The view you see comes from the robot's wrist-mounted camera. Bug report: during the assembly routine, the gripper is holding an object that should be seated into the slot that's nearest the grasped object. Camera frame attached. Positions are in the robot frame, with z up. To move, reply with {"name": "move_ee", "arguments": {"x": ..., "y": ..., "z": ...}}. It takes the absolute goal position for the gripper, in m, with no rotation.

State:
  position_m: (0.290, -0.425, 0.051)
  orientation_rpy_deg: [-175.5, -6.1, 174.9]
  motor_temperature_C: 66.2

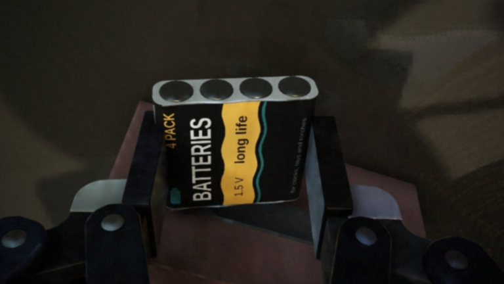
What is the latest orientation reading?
[-175.5, -6.1, 174.9]
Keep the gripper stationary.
{"name": "move_ee", "arguments": {"x": 0.290, "y": -0.425, "z": 0.051}}
